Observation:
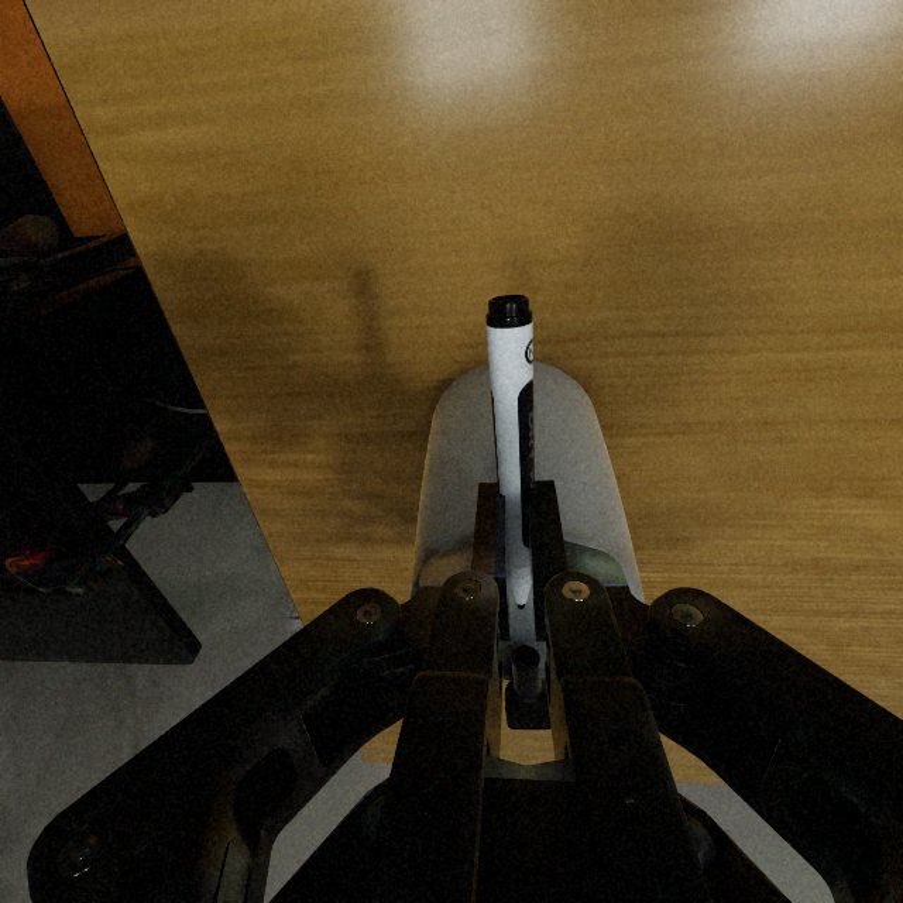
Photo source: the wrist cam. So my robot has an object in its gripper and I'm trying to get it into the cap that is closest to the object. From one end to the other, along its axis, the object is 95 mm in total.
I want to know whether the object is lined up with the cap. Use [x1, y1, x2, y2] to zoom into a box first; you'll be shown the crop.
[450, 490, 640, 680]
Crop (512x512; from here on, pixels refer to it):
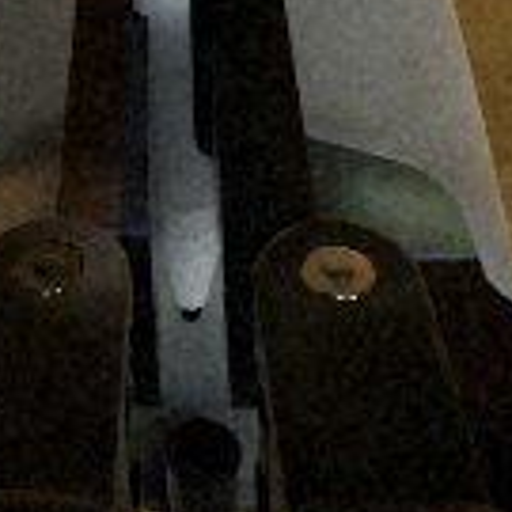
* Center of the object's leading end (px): (191, 323)
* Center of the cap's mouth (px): (203, 451)
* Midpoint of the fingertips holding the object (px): (181, 58)
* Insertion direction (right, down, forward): [0.13, 0.80, 0.58]
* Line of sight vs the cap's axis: 30 degrees
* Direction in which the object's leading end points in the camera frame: [0.10, 0.88, 0.47]

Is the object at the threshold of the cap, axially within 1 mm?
No
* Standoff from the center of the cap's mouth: 27 mm
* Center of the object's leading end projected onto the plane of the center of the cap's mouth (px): (200, 450)

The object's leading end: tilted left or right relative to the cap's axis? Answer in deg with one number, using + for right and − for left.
-1

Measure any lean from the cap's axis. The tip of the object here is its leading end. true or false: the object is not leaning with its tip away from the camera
true

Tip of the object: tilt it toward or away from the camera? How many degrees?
Away, 8°

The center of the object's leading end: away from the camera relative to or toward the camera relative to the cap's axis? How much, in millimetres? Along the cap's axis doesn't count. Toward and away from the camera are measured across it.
0 mm
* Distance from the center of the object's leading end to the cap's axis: 0 mm
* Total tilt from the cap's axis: 8 degrees
